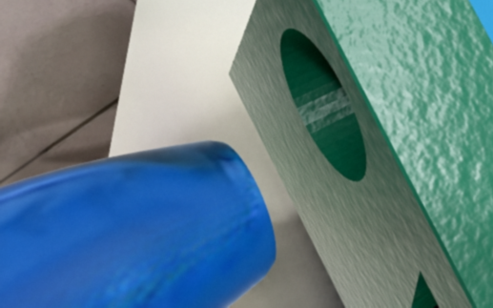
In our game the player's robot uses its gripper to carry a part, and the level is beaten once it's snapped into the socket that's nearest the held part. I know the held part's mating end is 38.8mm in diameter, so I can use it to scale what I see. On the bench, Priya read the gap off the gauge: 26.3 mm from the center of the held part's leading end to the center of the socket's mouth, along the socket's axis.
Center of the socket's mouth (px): (320, 106)
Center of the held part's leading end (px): (246, 202)
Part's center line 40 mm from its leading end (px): (40, 296)
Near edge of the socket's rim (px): (344, 90)
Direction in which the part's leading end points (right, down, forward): [0.80, -0.30, 0.53]
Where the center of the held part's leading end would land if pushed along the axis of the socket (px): (352, 147)
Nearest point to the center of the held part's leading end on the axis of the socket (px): (218, 155)
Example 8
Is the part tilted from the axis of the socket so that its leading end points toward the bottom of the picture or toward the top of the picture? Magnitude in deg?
Down, 4 degrees
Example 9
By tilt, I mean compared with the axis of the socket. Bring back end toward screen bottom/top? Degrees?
Toward screen bottom, 4°
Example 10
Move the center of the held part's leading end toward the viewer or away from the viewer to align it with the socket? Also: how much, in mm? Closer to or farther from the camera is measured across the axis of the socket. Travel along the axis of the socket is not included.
Away, 7.7 mm
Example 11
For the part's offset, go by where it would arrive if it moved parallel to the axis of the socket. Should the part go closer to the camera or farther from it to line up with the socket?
Farther
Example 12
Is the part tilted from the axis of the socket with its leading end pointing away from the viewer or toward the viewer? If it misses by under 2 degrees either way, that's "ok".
Away
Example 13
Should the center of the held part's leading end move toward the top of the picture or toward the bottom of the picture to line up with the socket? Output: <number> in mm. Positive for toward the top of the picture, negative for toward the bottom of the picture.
11.8
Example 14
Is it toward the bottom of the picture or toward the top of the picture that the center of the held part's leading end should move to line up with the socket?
Up
